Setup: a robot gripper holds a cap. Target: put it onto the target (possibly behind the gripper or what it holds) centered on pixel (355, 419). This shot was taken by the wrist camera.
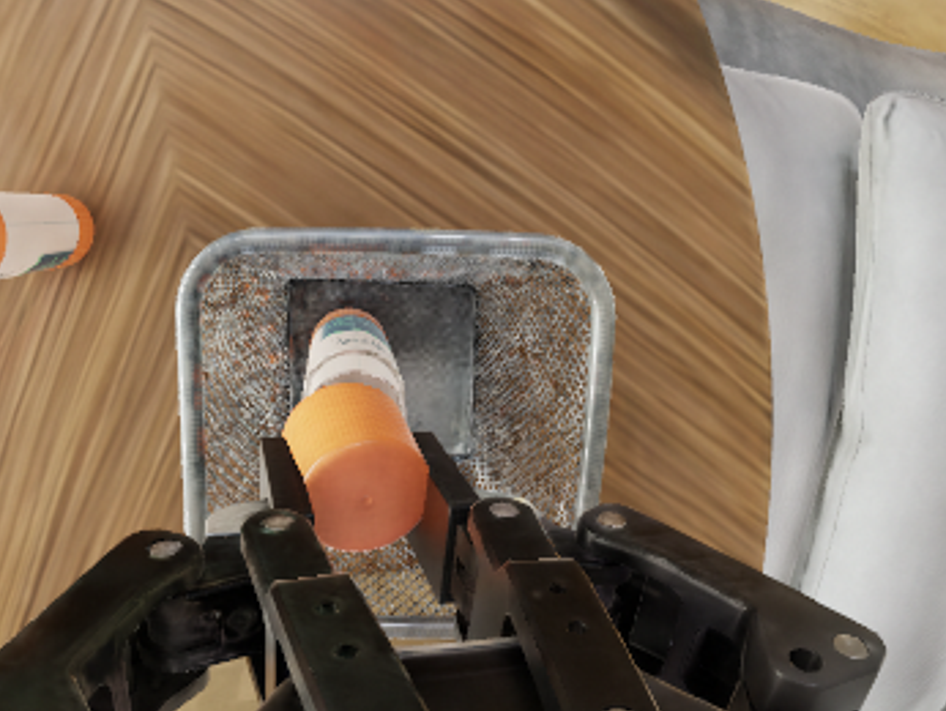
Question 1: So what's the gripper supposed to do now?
Tilt the cap's rear end 9 degrees left and 15 degrees towards the camera, pivoting on its leading end. Shift the cap 3 mm right and 1 mm towards the camera. Then slide it straight on.

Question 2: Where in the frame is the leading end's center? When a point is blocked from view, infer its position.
(343, 438)

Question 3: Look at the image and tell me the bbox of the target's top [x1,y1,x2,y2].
[305, 369, 406, 466]

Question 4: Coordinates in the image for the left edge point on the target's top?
(305, 423)

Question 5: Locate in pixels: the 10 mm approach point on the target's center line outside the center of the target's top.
(357, 431)

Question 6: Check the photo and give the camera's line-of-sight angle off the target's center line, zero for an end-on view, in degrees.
15 degrees

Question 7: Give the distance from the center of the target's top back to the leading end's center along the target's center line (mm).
11 mm

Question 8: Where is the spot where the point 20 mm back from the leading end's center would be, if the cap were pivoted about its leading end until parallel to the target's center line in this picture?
(344, 467)

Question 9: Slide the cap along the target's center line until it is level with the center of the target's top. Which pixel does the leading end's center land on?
(343, 425)

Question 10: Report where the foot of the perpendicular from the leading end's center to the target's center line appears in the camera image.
(357, 431)
